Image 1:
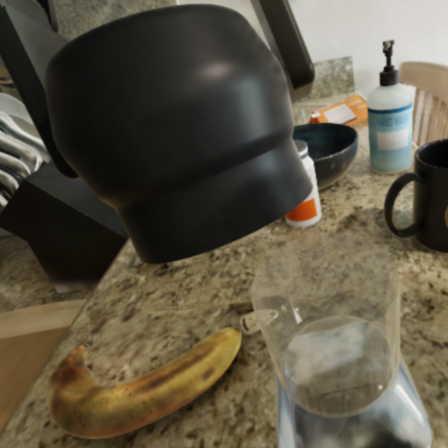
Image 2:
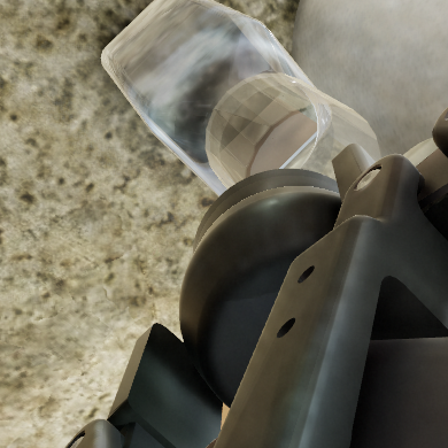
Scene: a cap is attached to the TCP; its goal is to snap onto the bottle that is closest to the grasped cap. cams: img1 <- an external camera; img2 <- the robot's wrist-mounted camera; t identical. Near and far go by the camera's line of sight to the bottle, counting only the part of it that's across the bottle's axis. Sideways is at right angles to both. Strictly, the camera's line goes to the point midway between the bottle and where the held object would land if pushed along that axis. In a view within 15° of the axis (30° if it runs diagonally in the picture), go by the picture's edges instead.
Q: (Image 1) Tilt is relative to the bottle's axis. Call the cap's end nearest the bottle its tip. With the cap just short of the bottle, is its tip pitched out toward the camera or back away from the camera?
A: Out toward the camera
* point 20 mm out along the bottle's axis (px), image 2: [350, 204]
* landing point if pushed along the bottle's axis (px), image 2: [254, 220]
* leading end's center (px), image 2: [285, 256]
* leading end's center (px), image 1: [229, 216]
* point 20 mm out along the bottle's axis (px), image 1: [312, 217]

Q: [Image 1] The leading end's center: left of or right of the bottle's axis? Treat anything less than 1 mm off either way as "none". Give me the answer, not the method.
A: left

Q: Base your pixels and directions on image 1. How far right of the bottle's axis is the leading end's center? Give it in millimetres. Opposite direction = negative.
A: -21.1

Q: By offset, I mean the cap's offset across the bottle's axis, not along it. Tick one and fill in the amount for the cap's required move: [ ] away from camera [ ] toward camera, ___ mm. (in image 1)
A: Toward camera, 6.9 mm

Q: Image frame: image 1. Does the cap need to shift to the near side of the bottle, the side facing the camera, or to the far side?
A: near
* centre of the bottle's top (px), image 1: [322, 274]
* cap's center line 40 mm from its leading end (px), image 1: [156, 59]
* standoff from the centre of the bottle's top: 22.4 mm
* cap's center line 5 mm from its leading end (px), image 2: [287, 264]
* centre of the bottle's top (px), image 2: [317, 177]
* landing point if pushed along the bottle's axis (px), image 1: [251, 278]

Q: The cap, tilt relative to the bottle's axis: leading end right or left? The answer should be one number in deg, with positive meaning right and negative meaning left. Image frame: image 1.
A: 8

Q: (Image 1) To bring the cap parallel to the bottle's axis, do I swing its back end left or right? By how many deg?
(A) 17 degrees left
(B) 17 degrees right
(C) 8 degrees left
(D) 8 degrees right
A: D
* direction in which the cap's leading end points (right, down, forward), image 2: [-0.11, -0.30, 0.95]
